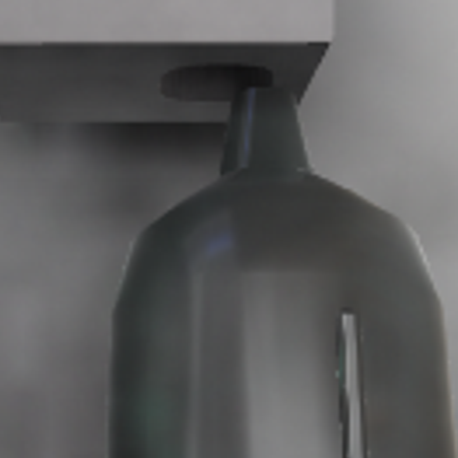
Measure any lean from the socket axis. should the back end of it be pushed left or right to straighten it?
left
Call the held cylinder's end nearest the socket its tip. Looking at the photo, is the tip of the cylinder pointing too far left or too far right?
It's pointing too far left.
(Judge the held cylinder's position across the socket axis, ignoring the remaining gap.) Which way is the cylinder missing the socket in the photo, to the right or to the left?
It's missing it to the right.
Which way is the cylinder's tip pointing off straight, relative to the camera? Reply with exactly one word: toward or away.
away
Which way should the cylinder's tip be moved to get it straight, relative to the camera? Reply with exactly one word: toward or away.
toward
